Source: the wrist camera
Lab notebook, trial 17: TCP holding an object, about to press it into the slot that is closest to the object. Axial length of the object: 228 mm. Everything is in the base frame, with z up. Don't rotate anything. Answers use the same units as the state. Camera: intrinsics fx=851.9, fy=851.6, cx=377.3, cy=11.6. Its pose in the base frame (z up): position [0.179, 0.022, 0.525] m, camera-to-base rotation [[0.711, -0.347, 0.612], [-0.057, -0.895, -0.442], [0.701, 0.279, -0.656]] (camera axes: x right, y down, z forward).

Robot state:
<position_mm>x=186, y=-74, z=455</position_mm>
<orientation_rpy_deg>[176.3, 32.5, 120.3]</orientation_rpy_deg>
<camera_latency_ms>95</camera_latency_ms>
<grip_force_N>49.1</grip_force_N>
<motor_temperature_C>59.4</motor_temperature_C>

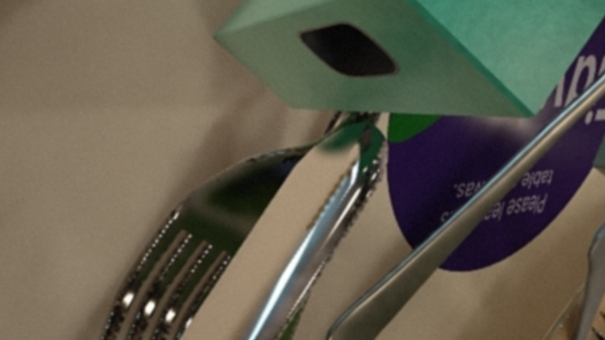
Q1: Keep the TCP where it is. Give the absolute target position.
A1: x=186, y=-74, z=455
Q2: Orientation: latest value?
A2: [176.3, 32.5, 120.3]
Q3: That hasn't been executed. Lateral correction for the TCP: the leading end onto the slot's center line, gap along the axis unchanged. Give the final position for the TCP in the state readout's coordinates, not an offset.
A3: x=182, y=-67, z=451
